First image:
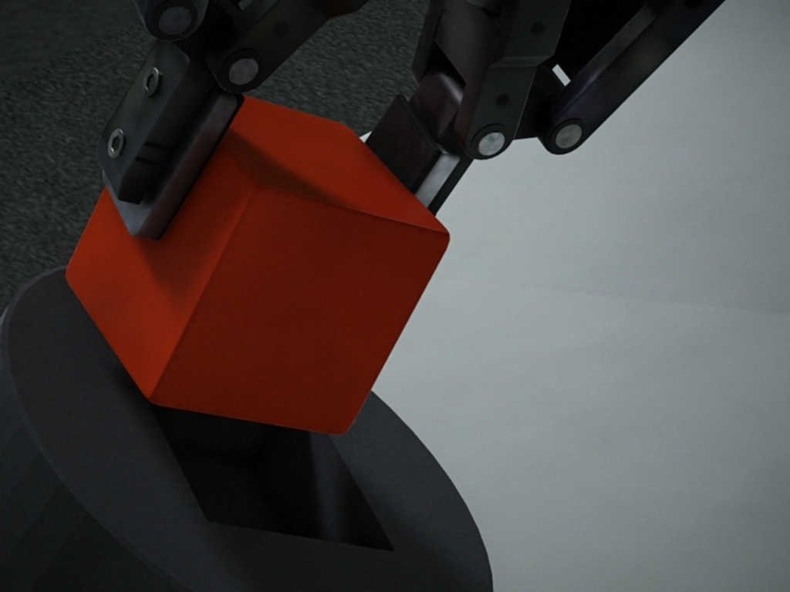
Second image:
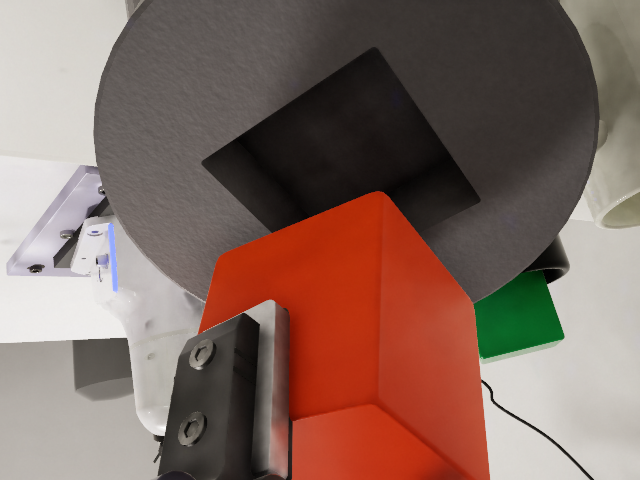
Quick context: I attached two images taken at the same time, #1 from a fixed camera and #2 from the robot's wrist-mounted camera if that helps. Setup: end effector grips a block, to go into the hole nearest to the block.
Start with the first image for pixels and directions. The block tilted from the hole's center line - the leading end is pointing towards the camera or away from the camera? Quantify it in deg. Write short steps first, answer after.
If it were straight, the block would be seen about 63° from end-on
It's seen about 67° from end-on
Its rear end leans 67 - 63 = 4° away from the camera, so its leading end points towards the camera
Final answer: 4° towards

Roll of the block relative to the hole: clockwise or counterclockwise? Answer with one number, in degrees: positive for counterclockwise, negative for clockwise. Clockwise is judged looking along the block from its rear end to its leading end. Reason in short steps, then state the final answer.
Across its leading end, its midline runs from (103, 338) to (296, 374)
Matched to the hole, that would run from (104, 340) to (295, 372)
So it's rolled about 2° clockwise
Final answer: -2

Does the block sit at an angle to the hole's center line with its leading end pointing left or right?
Right

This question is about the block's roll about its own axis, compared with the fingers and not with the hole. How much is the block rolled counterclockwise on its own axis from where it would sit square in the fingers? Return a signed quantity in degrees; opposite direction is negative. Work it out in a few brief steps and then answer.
Across its leading end, its midline runs from (103, 338) to (296, 374)
Square in the fingers, that would run from (102, 338) to (296, 374)
So it's rolled about 0°
Final answer: 0
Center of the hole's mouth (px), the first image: (259, 451)
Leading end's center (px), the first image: (203, 357)
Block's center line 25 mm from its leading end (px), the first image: (254, 257)
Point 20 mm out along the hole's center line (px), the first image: (309, 384)
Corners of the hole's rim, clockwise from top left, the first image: (122, 351), (304, 391), (395, 551), (207, 521)
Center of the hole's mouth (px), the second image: (344, 182)
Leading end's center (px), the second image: (348, 279)
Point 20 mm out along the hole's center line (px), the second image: (347, 234)
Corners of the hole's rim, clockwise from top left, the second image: (199, 162), (375, 45), (482, 200), (322, 281)
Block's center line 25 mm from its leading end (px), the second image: (342, 364)
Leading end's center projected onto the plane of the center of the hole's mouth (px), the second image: (346, 246)
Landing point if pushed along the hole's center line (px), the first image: (172, 400)

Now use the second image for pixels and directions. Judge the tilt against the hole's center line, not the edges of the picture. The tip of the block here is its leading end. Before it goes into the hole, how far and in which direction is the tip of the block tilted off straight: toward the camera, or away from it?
7° toward the camera

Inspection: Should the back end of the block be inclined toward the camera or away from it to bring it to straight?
The back end should be inclined 7° toward the camera.
